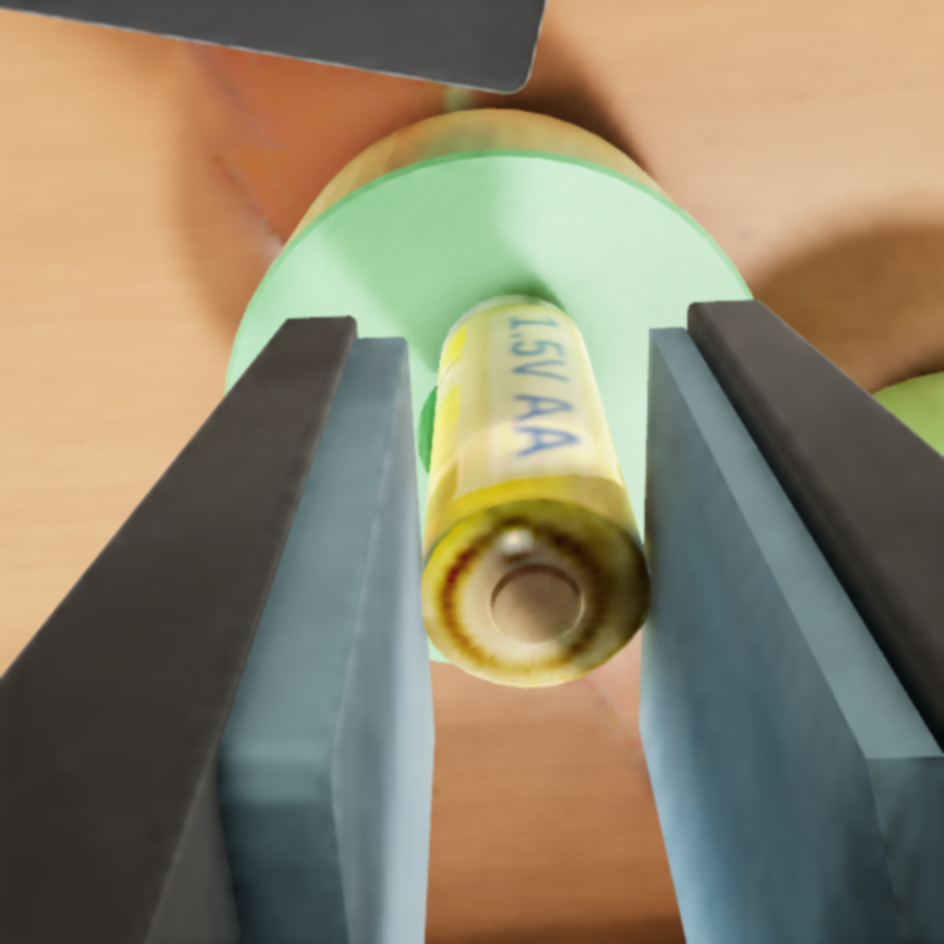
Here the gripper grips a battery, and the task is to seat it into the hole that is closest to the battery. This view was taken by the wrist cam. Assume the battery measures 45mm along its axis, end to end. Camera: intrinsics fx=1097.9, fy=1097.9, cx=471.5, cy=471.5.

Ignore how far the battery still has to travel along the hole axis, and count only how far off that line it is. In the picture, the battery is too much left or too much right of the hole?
Too much right

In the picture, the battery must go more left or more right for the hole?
More left

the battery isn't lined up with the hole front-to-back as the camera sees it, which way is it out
forward, toward the camera

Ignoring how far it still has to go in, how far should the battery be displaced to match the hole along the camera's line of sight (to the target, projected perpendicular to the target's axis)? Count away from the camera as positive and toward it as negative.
+7.9 mm
